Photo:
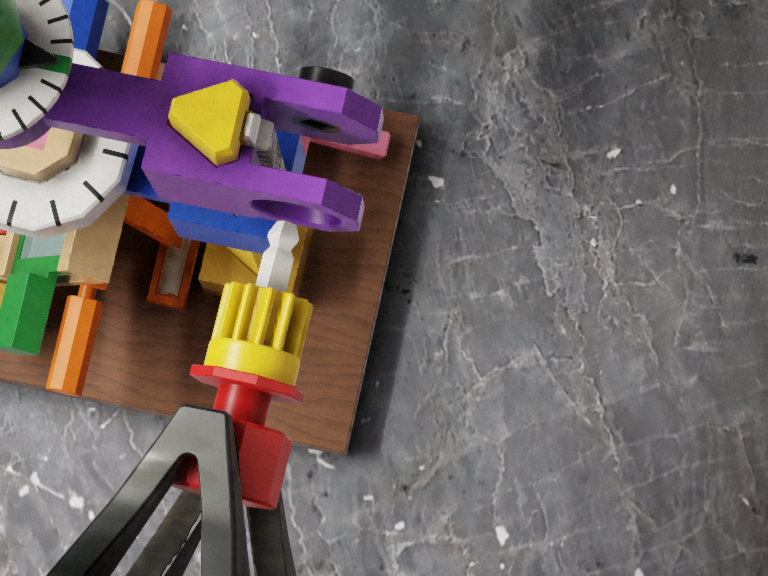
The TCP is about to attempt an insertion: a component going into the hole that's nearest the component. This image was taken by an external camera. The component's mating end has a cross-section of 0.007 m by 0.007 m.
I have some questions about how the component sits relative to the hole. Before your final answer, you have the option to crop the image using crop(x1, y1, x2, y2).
crop(160, 60, 500, 400)
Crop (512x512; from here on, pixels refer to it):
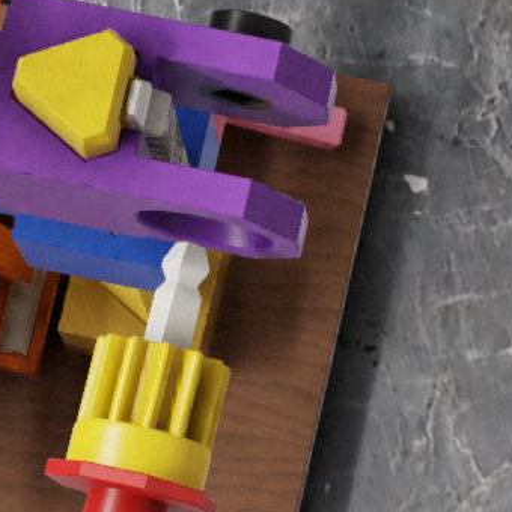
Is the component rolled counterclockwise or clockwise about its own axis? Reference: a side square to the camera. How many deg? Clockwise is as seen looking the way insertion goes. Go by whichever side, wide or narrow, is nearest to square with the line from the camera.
Clockwise, 31°
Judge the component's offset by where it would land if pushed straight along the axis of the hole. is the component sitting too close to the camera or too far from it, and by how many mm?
too close to the camera, 7 mm
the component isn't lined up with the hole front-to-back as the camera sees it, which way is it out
forward, toward the camera
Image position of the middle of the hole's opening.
[235, 97]
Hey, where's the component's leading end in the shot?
[191, 244]
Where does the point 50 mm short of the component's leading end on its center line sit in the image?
[130, 488]
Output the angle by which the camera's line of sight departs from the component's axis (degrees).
80°
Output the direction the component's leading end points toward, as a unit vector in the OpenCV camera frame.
[0.23, -0.96, 0.15]
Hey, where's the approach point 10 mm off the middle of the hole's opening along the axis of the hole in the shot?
[225, 145]
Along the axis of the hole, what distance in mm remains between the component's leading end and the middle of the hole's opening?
33 mm
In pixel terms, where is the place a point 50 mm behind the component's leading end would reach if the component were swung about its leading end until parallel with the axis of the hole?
[136, 489]
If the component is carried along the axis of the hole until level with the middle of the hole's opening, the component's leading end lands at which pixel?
[226, 87]
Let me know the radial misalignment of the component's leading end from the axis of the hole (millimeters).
7 mm
